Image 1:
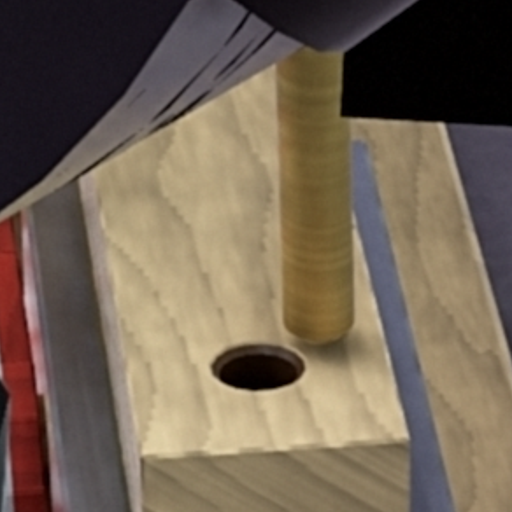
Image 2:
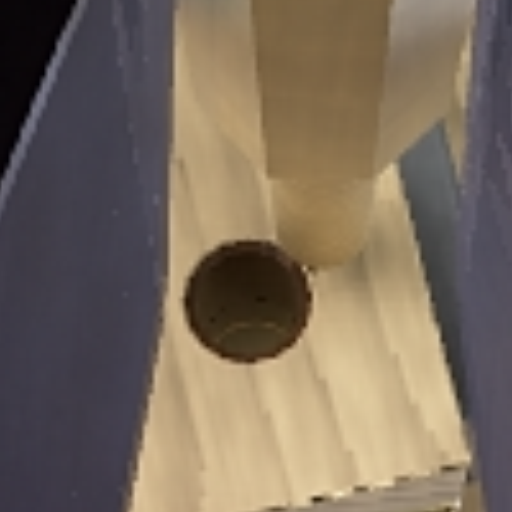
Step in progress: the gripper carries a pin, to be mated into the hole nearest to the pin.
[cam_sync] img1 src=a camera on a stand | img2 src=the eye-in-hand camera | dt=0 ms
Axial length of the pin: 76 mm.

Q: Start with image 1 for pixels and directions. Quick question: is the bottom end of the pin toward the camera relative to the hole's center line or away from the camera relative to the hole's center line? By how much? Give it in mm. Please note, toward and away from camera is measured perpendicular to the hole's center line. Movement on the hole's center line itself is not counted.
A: away, 4.0 mm
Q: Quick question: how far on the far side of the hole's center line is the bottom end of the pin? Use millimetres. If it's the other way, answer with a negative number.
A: 4.0
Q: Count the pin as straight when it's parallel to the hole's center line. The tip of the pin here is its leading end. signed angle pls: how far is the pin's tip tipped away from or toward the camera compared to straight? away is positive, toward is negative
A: +5.9°
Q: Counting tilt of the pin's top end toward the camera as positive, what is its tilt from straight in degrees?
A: 5.9°
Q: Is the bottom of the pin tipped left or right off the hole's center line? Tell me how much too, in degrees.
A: right, 0.8°
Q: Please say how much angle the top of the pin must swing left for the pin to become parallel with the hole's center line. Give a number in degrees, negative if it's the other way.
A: -0.8
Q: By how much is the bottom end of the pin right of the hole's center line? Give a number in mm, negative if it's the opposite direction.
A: 5.0
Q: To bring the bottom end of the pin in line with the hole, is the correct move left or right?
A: left
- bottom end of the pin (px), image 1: (319, 332)
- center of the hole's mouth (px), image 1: (258, 365)
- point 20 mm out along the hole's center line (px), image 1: (255, 153)
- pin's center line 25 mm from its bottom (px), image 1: (313, 83)
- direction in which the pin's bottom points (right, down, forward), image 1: [0.07, 0.80, 0.60]
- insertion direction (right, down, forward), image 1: [0.05, 0.85, 0.52]
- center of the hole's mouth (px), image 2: (248, 300)
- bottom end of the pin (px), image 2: (322, 224)
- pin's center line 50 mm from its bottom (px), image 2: (325, 15)
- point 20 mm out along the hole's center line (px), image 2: (239, 205)
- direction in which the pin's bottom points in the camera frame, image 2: [-0.05, 0.24, 0.97]
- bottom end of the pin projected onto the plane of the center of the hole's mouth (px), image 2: (322, 228)
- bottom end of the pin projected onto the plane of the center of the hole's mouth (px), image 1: (319, 340)
